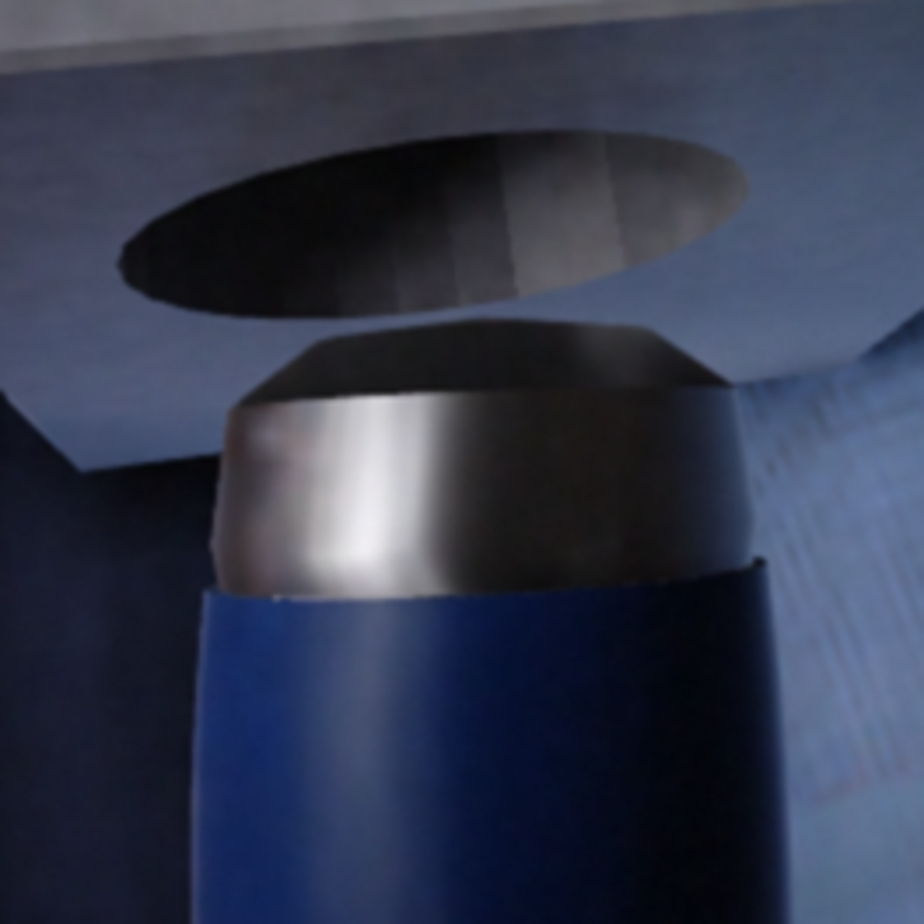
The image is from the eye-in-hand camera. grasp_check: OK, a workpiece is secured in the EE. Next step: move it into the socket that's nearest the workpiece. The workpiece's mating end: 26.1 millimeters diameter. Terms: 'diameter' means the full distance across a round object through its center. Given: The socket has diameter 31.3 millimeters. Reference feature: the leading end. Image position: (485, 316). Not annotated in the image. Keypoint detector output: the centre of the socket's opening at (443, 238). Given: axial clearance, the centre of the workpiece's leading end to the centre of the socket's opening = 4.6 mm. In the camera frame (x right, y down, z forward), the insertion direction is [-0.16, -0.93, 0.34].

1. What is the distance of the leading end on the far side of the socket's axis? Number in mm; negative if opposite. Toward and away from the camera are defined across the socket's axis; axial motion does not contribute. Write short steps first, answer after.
Leading end at (485, 316), socket at (443, 238)
Gap along the axis ≈ 4.6 mm
Pushed straight in, it lands at (473, 226)
Its miss has a component of 8.2 px nearer to the camera
Scale that way ≈ 5.37 px/mm
Offset = 8.2 / 5.37 = 1.5 mm
Final answer: -1.5

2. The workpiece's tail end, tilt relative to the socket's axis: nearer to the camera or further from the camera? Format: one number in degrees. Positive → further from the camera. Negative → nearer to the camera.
8

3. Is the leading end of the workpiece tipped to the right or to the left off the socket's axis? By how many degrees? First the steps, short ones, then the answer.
Leading end at (485, 316)
20 mm back along its center line: (494, 751)
If it were straight, that would be at (542, 752)
The difference has a component of 47.9 px to the left
At about 22.17 px/mm, that's 47.9 / 22.17 = 2.2 mm
Its tail end leans asin(2.2 / 20) = 6° that way, so its leading end points to the right
Final answer: right, 6 degrees
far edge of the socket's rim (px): (454, 308)
